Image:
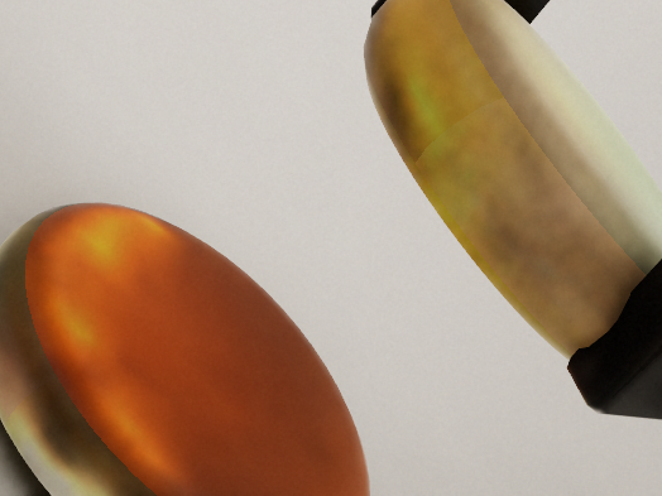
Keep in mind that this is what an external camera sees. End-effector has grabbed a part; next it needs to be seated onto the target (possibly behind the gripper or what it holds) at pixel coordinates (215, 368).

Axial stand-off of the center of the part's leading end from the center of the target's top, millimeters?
38.0 mm

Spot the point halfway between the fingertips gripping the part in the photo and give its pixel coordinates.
(502, 226)

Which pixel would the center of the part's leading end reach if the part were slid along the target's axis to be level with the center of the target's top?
(297, 387)

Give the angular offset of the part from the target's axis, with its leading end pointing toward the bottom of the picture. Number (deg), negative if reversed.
-7.0

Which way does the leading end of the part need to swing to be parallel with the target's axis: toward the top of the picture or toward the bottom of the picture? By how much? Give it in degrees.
Down, 7.0°

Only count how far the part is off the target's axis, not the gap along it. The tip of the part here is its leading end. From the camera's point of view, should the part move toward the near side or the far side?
Toward the near side.

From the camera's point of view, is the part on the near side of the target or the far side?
The far side.

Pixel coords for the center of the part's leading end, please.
(480, 215)

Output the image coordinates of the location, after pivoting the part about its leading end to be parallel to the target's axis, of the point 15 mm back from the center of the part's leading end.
(556, 142)

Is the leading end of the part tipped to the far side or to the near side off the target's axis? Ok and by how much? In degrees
Near side, 10.0°

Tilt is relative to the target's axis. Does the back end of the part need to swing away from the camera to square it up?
No

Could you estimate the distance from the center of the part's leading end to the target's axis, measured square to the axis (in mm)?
17.0 mm
